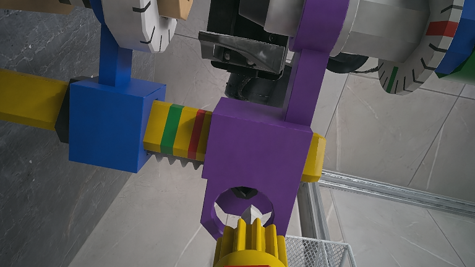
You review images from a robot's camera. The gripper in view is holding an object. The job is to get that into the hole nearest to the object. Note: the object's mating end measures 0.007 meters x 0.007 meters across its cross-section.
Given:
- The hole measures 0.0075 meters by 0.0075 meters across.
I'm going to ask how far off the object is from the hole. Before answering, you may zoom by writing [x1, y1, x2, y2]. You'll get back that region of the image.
[200, 130, 320, 250]
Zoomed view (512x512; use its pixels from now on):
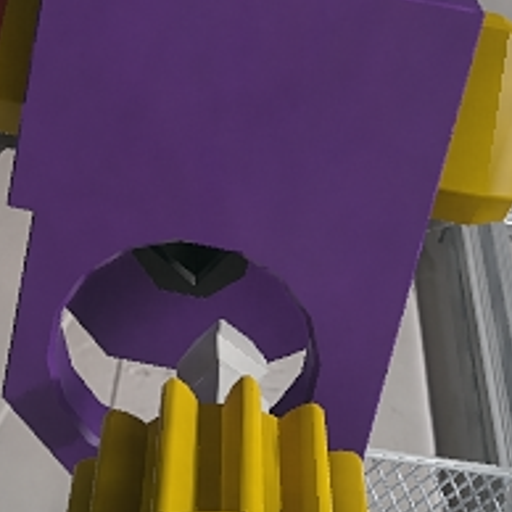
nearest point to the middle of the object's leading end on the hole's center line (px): (181,371)
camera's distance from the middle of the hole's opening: 17.8 cm
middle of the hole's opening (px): (193,243)
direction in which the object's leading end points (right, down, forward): [0.05, -0.39, 0.92]
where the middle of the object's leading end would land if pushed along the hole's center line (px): (226,216)
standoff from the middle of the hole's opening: 30.0 mm
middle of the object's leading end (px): (222,341)

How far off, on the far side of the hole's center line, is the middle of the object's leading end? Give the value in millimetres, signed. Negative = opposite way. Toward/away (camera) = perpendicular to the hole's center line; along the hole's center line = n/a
-4.1

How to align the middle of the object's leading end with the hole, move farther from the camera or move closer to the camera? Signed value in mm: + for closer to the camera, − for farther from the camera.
-4.1
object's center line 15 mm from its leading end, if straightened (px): (219,424)
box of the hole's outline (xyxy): [151, 204, 235, 281]

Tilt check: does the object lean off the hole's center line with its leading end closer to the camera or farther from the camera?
closer

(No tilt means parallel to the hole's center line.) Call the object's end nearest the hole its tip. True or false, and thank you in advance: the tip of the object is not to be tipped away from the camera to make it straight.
False

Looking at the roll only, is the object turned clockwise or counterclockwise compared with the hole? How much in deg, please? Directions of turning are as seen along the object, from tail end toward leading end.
1.2 deg counterclockwise

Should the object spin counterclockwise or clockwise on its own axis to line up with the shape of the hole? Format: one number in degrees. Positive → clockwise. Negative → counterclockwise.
1.2
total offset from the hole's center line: 5.8 mm
